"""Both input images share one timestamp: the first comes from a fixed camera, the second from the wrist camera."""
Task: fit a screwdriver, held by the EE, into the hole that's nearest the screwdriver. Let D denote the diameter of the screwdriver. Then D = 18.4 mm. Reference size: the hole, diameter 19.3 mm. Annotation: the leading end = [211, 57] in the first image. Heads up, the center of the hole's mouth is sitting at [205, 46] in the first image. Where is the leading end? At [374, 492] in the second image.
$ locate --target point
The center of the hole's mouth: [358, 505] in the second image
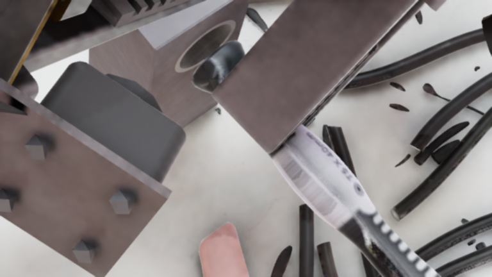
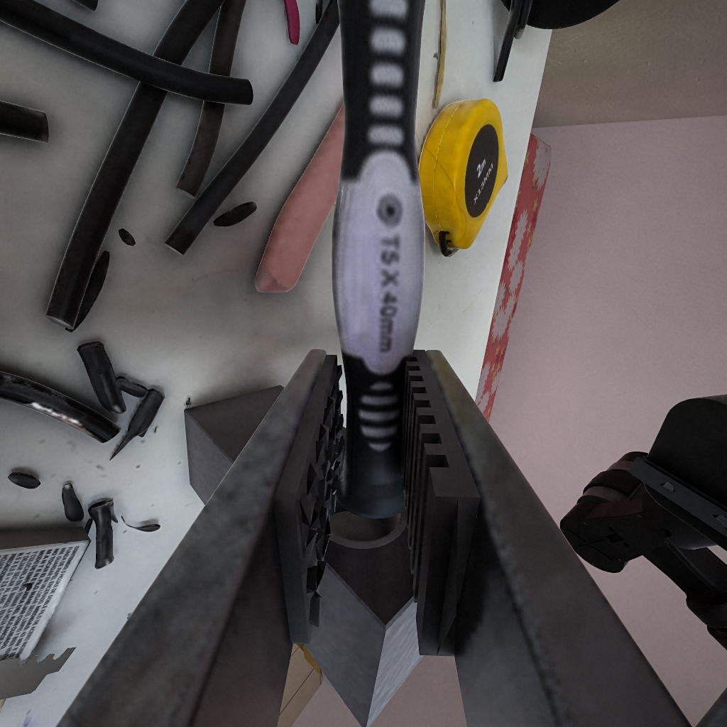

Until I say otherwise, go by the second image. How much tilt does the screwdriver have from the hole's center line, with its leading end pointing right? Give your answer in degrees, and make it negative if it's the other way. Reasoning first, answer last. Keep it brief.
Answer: Leading end at [374, 492]
50 mm back along its center line: [378, 257]
If it were straight, that would be at [410, 259]
The difference has a component of 31.7 px left
At about 5.86 px/mm, that's 31.7 / 5.86 = 5.4 mm
Its tail end leans asin(5.4 / 50) = 6° that way, so its leading end points right
Answer: +6
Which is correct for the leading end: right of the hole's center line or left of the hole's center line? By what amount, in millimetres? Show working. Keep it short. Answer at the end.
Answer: Leading end at [374, 492], hole at [358, 505]
Gap along the axis ≈ 4.7 mm
Pushed straight in, it lands at [372, 508]
Its miss has a component of 14.0 px right
Scale that way ≈ 4.4 px/mm
Offset = 14.0 / 4.4 = 3.2 mm
Answer: right, 3.2 mm
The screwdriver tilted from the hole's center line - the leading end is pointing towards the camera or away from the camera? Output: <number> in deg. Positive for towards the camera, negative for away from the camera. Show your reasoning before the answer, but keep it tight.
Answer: If it were straight, the screwdriver would be seen about 49° from end-on
It's seen about 49° from end-on
Its tail end leans 49 - 49 = 0°
Answer: 0
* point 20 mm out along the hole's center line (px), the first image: [247, 97]
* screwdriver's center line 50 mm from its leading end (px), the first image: [327, 184]
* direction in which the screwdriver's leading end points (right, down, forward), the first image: [-0.67, -0.73, 0.10]
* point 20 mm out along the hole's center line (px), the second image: [368, 430]
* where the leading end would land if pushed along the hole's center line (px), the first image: [201, 46]
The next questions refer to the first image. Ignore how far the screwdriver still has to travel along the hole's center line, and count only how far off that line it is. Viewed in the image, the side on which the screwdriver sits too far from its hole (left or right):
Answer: Left
